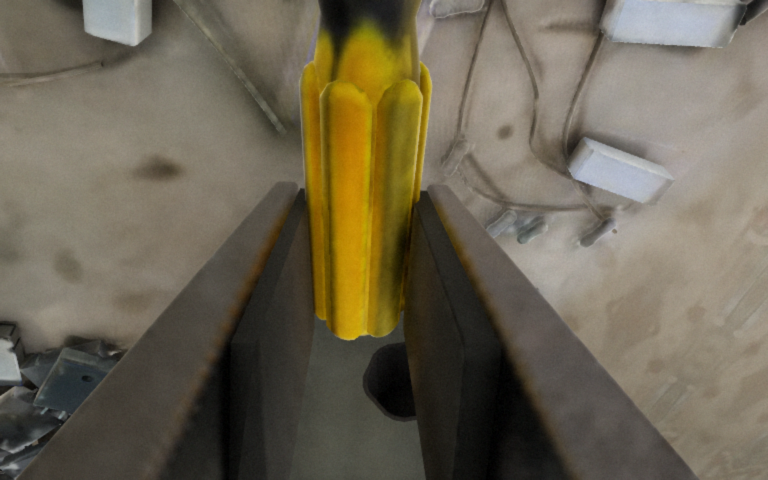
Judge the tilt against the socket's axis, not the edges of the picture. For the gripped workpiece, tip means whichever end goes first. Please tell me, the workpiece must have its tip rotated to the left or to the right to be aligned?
To the right.

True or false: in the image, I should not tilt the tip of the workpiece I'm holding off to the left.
True

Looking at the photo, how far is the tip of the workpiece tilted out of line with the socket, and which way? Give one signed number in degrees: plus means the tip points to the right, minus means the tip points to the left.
-3.4°

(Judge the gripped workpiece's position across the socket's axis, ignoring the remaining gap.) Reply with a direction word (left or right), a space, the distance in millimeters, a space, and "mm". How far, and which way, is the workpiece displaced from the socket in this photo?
left 10.8 mm

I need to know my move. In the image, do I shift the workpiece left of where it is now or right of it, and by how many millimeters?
Right of it, 10.8 mm

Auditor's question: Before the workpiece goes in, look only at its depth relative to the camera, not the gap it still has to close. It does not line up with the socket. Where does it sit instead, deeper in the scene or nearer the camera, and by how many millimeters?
Nearer the camera, 3.0 mm

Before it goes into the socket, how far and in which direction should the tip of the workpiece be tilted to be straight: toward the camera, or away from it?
2.2° away from the camera

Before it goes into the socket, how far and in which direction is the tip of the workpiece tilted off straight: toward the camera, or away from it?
2.2° toward the camera

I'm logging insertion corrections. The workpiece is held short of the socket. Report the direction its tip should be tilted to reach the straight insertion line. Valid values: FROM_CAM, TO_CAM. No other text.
FROM_CAM
